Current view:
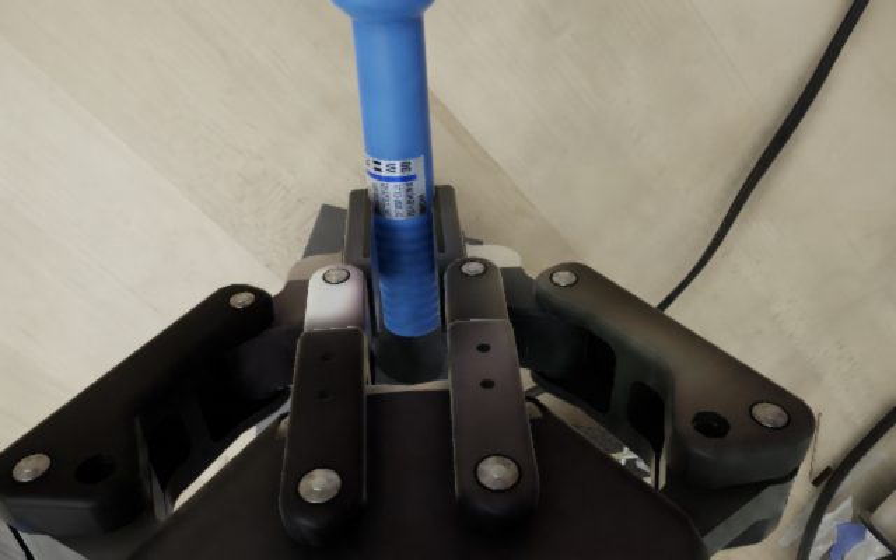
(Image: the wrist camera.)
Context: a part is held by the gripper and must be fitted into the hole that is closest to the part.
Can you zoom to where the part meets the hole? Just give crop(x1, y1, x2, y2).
crop(260, 120, 620, 480)
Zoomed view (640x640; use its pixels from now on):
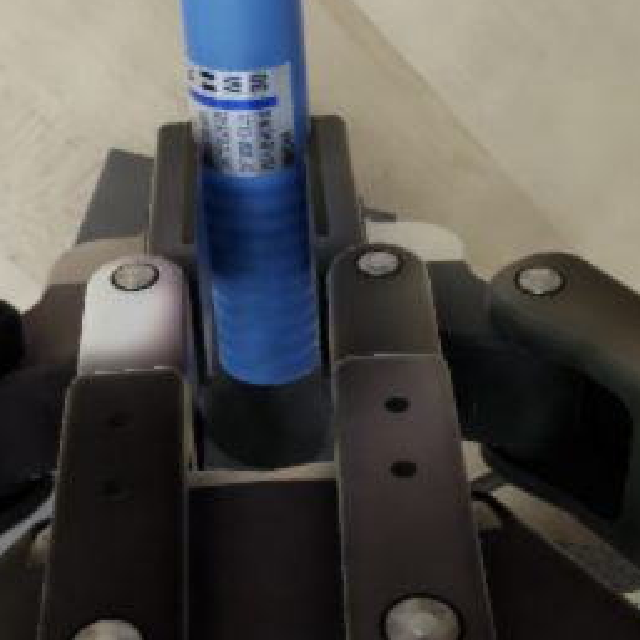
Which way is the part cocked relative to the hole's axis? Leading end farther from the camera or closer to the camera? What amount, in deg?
9 degrees closer
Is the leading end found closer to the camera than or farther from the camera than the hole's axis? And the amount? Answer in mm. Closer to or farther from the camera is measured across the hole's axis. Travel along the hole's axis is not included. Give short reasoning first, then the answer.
Leading end at (271,353), hole at (266,414)
Gap along the axis ≈ 5.6 mm
Pushed straight in, it lands at (265,376)
Its miss has a component of 36.3 px farther from the camera
Scale that way ≈ 4.71 px/mm
Offset = 36.3 / 4.71 = 7.7 mm
Final answer: 7.7 mm farther
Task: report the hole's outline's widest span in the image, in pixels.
136
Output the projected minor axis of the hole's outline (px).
105
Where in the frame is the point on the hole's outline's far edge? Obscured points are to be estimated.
(280,365)
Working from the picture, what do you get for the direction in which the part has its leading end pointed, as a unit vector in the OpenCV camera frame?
[0.04, 0.83, 0.56]
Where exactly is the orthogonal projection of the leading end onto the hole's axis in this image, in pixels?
(273,392)
